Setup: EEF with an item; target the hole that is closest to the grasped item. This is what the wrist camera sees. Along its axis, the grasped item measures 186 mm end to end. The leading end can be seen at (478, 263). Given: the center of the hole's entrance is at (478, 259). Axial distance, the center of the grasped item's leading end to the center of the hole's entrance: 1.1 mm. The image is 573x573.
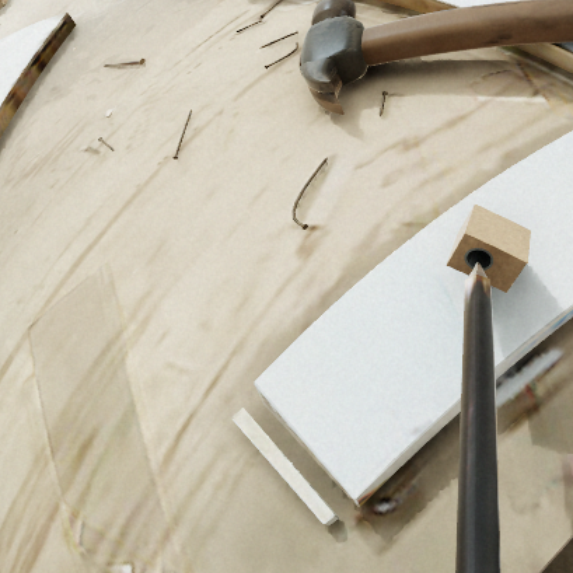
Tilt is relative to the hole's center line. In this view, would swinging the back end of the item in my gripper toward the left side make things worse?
No
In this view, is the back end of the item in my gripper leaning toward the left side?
No
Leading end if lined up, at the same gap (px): (478, 260)
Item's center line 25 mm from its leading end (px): (478, 300)
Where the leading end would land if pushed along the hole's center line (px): (478, 261)
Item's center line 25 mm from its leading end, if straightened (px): (468, 300)
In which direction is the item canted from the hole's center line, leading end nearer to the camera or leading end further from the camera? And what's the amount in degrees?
Further, 1.3°
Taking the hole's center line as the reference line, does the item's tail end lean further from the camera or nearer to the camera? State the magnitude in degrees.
Nearer, 1.3°
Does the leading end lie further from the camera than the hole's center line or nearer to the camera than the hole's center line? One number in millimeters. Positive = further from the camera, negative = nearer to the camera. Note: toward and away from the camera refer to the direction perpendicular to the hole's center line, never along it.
1
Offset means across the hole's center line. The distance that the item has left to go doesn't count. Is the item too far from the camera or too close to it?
Too far from the camera, by 1 mm.
